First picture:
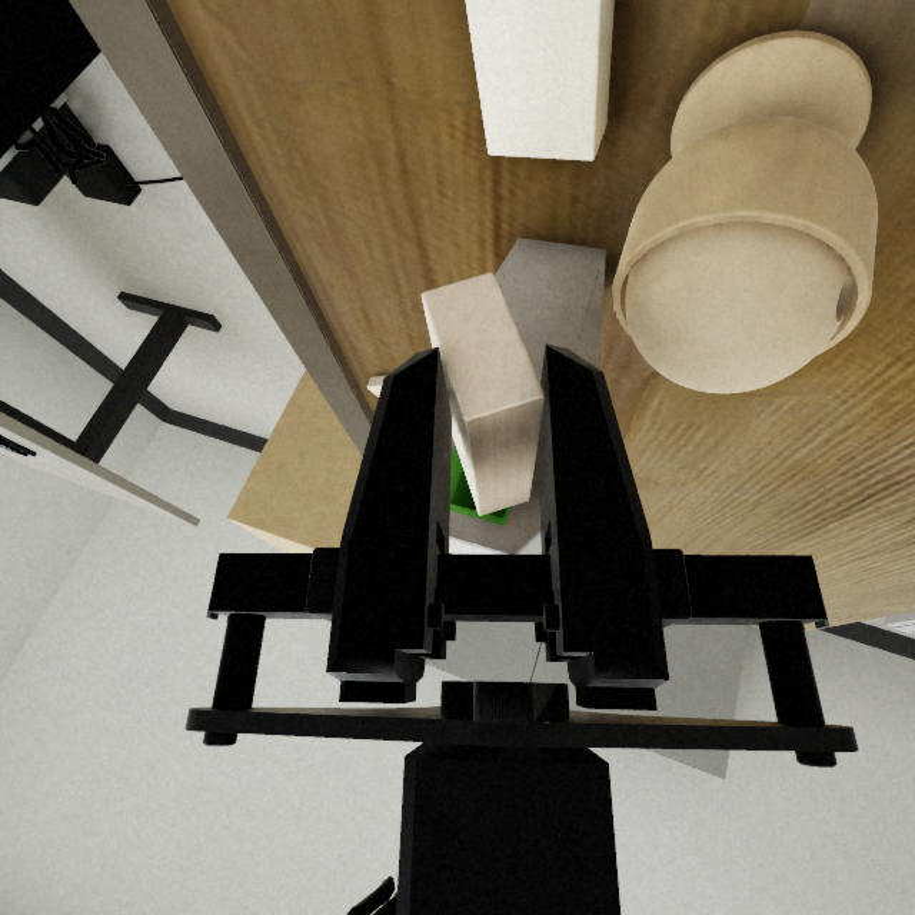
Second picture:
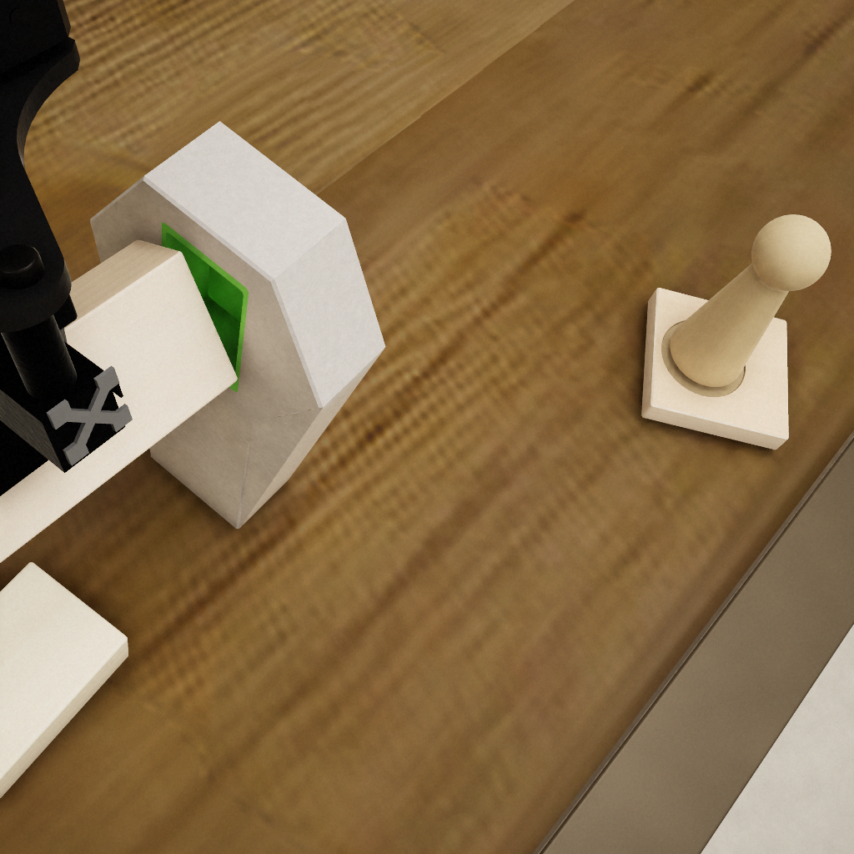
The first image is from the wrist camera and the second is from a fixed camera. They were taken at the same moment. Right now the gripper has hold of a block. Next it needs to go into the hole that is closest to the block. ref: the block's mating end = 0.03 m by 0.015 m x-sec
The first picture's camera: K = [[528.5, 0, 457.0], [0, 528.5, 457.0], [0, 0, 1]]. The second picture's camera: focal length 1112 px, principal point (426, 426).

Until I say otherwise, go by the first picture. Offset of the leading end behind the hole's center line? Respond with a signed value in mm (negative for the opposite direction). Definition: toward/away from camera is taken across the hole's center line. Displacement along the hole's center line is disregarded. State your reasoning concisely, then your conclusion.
The first picture: leading end at (488, 461), hole at (488, 456)
The second picture: leading end at (189, 310), hole at (202, 312)
Let g be the gap along the axis, d the offset away from the first picture's camera, and s the offset to the right in the first picture
s ≈ -0.6 mm
In the first picture it looks -1.5 mm out along the axis: 0.42 g + 0.91 d = -1.5
In the second picture it looks 1.5 mm out along the axis: 0.91 g + 0.26 d + 0.33 s = 1.5
Solving: g = 2.7 mm, d = -2.9 mm
So: -2.9
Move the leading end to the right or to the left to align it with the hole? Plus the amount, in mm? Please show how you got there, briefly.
Leading end at (488, 461), hole at (488, 456)
Gap along the axis ≈ 2.6 mm
Pushed straight in, it lands at (488, 465)
Its miss has a component of 2.0 px to the left
Scale that way ≈ 3.39 px/mm
Offset = 2.0 / 3.39 = 0.6 mm
So: right, 0.6 mm
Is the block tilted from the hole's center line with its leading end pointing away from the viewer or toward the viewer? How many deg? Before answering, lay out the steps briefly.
Leading end at (488, 461)
50 mm back along its center line: (481, 369)
If it were straight, that would be at (466, 363)
The difference has a component of 9.0 px toward the viewer
At about 4.08 px/mm, that's 9.0 / 4.08 = 2.2 mm
Its rear end leans asin(2.2 / 50) = 3° that way, so its leading end points away from the viewer
So: away, 3°
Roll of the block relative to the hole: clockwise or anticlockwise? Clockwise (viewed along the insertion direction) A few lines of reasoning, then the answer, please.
Across its leading end, its midline runs from (463, 469) to (512, 454)
Matched to the hole, that would run from (463, 454) to (512, 468)
So it's rolled about 35° anticlockwise
So: anticlockwise
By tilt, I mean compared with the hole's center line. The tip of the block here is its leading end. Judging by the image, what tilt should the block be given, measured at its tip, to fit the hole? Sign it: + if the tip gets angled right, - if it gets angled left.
3°
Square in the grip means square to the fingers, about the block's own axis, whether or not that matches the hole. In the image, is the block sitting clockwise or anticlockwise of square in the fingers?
anticlockwise
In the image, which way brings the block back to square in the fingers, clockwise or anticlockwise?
clockwise
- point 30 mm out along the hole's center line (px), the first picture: (478, 406)
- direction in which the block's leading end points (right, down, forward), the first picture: [0.08, 0.38, 0.92]
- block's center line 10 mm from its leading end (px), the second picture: (150, 338)
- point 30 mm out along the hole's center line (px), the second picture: (88, 407)
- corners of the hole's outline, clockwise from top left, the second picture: (166, 230), (243, 292), (233, 385), (166, 330)
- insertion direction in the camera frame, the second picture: [0.60, -0.63, 0.48]
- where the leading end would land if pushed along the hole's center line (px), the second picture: (199, 302)
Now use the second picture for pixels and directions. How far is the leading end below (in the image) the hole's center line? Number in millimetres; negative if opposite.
-1.9
